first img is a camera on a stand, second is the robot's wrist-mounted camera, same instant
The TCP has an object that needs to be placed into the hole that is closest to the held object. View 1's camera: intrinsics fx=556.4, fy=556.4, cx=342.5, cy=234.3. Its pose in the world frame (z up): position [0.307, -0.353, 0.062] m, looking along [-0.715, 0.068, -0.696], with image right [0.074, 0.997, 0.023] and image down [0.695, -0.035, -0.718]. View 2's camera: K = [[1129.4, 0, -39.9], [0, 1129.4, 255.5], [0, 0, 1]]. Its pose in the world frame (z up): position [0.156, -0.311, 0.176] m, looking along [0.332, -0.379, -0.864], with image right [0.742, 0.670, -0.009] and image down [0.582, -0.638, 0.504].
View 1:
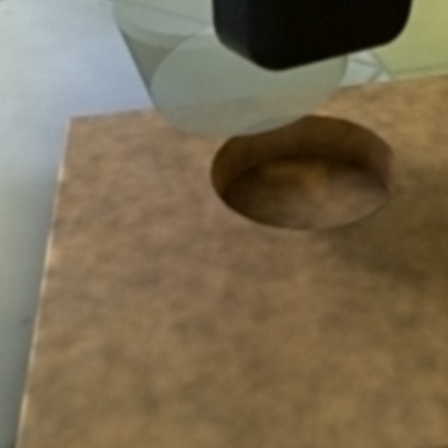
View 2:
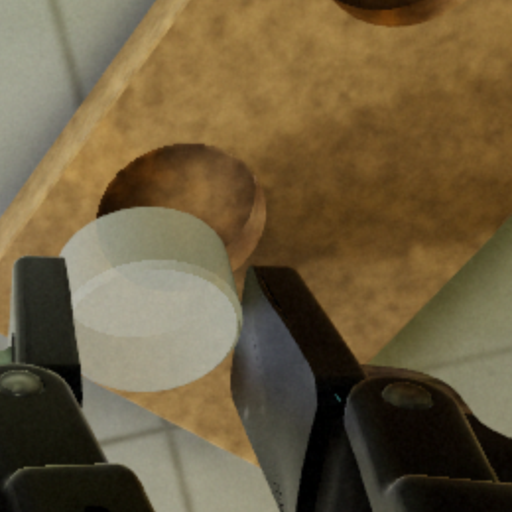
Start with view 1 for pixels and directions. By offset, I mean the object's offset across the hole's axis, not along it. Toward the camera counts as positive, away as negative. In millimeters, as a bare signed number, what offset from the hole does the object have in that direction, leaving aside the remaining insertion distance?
-5

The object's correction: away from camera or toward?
Toward the camera.

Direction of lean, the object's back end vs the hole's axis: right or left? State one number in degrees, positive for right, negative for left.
-8

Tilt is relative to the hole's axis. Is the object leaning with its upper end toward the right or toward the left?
Its upper end is leaning toward the left.

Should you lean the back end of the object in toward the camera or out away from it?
away

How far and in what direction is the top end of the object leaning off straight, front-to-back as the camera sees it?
6° toward the camera
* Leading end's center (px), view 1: (248, 69)
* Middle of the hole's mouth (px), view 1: (305, 165)
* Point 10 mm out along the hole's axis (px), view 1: (303, 105)
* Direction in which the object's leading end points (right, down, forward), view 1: [0.10, 0.62, 0.78]
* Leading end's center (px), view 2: (140, 275)
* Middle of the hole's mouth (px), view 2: (180, 220)
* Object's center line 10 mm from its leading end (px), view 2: (148, 319)
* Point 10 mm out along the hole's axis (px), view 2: (190, 250)
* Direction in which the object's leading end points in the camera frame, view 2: [0.01, -0.65, 0.76]
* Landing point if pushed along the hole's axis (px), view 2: (130, 233)
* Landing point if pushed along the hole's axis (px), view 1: (257, 149)
